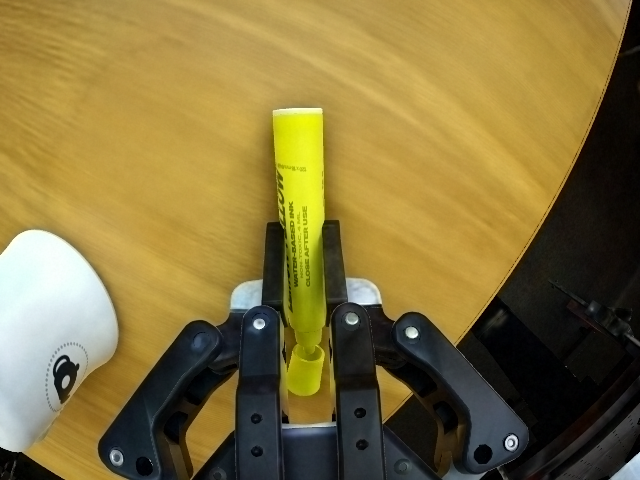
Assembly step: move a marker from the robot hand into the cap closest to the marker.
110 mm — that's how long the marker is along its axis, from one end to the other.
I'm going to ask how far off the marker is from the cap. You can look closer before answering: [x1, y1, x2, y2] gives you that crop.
[270, 290, 370, 390]
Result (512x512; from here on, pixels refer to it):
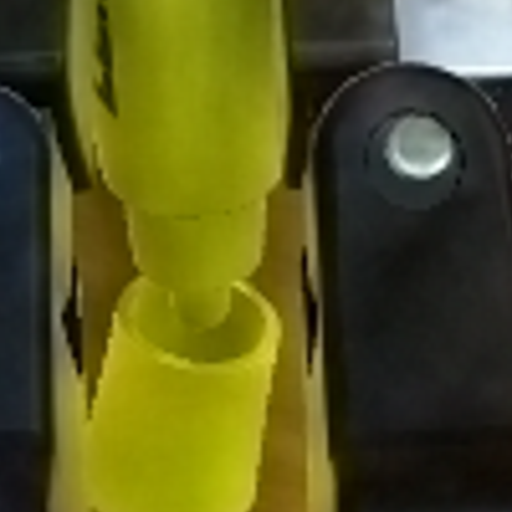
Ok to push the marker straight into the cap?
No. Tilt the marker's tail end 11.4 degrees to the right, pivoting on its leading end. Then slide it straight in.
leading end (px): (202, 326)
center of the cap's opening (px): (198, 317)
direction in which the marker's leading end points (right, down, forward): [0.03, 0.94, 0.35]
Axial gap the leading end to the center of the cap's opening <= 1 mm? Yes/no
yes
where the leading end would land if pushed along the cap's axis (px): (202, 329)
